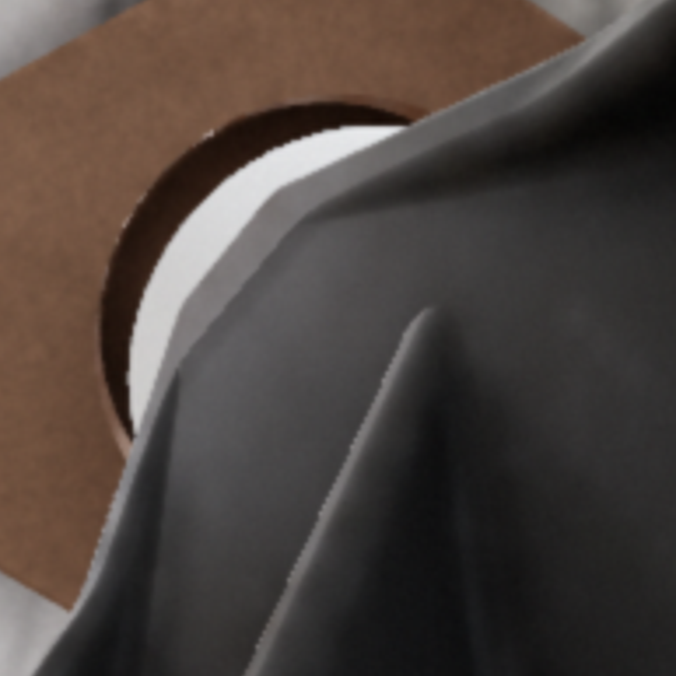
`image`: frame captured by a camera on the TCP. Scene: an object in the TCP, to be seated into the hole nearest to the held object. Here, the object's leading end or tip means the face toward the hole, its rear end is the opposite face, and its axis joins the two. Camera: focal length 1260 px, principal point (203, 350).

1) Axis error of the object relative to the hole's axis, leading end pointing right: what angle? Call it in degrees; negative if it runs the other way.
-11.6
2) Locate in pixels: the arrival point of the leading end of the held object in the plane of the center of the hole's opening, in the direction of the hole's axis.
(338, 347)
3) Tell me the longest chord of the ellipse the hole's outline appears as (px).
487
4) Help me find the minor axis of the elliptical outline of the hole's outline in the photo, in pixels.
472
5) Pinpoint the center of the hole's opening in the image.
(336, 339)
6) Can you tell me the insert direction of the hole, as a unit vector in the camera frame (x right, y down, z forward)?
[-0.03, -0.12, 0.99]
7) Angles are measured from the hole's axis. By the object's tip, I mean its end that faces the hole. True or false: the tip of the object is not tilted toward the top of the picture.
False
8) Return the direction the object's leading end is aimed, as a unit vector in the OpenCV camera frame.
[-0.23, -0.23, 0.94]
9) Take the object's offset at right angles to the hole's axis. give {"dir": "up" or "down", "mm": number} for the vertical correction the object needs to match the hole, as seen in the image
{"dir": "up", "mm": 0.8}
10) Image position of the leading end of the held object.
(356, 361)
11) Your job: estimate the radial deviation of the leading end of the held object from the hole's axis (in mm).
0.9
